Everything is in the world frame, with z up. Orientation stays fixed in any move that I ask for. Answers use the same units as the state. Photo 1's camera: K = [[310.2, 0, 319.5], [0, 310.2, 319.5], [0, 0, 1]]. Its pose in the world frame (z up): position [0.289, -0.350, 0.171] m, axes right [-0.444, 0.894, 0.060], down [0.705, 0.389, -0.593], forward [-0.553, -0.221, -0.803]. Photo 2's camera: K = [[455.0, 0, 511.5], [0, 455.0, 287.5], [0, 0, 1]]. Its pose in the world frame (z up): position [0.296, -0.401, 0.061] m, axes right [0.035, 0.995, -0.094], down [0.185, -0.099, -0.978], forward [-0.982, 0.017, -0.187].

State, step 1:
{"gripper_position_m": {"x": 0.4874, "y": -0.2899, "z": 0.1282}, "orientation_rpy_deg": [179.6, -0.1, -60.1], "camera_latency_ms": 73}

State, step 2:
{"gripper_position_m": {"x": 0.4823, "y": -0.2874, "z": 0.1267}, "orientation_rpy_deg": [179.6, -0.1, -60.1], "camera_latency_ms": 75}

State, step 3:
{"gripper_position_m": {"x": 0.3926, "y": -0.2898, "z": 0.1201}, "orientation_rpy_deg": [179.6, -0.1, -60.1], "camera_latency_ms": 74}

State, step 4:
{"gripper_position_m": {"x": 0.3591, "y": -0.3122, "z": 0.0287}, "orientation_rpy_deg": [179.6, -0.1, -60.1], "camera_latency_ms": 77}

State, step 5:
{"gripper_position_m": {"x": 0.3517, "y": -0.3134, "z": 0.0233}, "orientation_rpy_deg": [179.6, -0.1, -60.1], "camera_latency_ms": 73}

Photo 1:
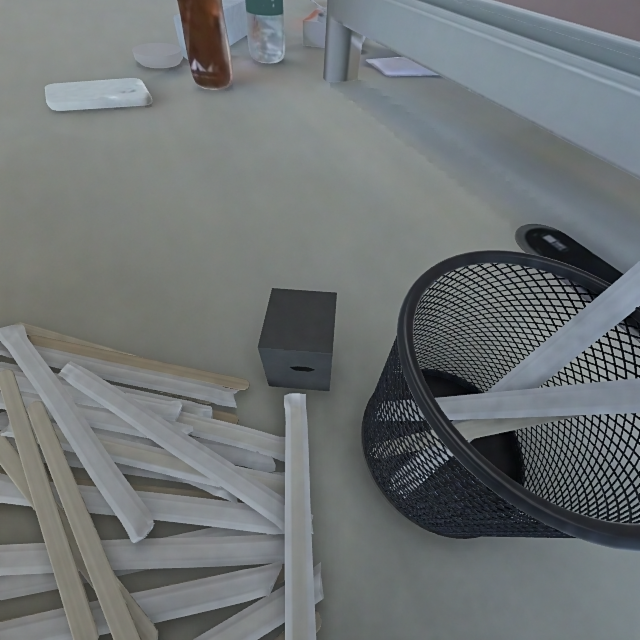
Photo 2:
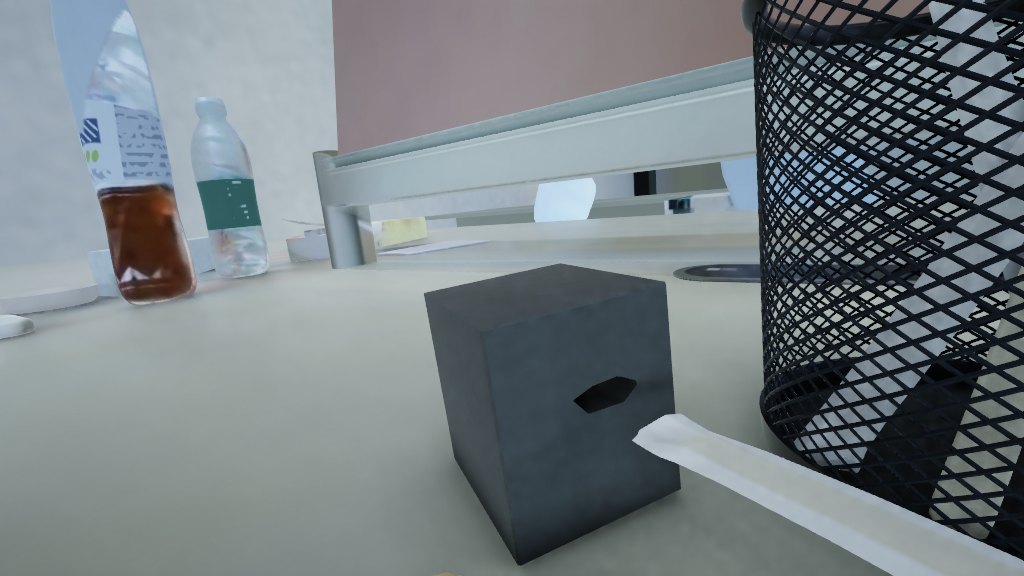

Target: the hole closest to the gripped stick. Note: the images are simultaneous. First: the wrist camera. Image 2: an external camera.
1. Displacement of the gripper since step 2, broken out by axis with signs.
{"x": -0.1306, "y": -0.0260, "z": -0.1034}
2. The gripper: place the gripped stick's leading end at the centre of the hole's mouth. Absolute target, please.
{"x": 0.3379, "y": -0.3170, "z": 0.0228}
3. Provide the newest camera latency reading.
73 ms
